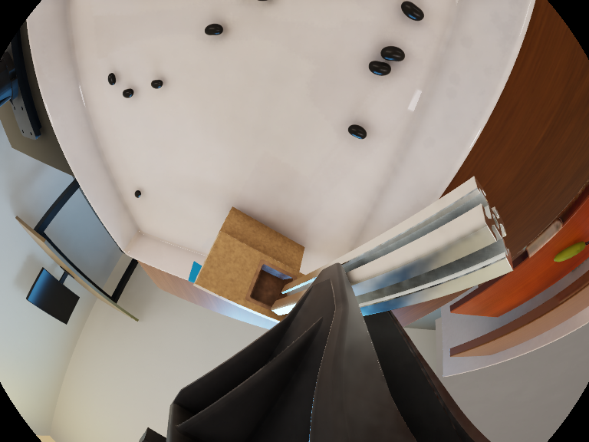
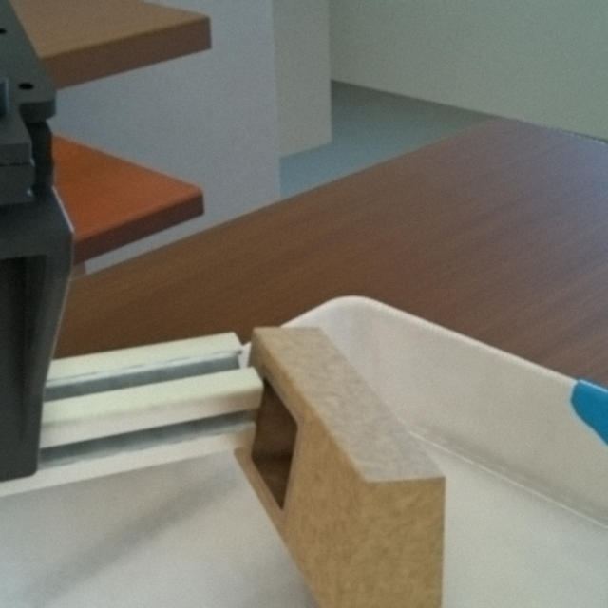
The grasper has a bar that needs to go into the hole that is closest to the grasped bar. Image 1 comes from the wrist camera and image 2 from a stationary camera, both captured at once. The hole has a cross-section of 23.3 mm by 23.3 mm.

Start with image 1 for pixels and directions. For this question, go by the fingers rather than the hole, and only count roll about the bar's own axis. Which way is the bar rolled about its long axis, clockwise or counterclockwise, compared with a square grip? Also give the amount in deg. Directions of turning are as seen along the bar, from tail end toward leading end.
clockwise, 1 deg
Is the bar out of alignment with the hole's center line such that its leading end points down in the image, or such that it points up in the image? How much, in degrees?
down, 7 deg
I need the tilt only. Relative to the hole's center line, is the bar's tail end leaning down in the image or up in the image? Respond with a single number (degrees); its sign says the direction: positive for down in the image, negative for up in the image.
-7
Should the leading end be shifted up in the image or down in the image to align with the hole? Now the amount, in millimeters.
up, 12.0 mm
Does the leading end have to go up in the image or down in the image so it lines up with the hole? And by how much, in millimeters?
up, 12.0 mm
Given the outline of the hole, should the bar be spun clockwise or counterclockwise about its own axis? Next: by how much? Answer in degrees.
counterclockwise, 13 deg
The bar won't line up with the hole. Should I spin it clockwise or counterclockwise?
Spin it 13° counterclockwise.
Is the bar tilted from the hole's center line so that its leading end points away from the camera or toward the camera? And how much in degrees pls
away, 1 deg
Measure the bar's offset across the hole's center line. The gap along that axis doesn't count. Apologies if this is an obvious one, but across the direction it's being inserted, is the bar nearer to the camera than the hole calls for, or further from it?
further
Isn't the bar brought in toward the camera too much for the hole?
No
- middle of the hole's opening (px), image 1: [272, 287]
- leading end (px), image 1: [290, 305]
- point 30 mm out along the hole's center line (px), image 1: [295, 284]
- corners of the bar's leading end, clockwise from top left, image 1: [285, 283], [309, 301], [295, 326], [270, 309]
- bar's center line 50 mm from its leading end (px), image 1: [338, 290]
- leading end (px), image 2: [242, 388]
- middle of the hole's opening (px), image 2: [273, 442]
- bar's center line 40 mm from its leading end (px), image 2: [77, 418]
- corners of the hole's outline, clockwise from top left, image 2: [264, 374], [299, 424], [282, 513], [250, 457]
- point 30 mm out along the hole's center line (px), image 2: [146, 449]
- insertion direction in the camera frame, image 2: [0.92, -0.01, 0.39]
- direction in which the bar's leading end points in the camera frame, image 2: [0.90, -0.14, 0.41]
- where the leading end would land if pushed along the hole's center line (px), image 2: [257, 388]
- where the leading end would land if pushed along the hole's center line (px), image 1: [288, 305]
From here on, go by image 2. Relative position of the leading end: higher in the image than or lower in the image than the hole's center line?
higher
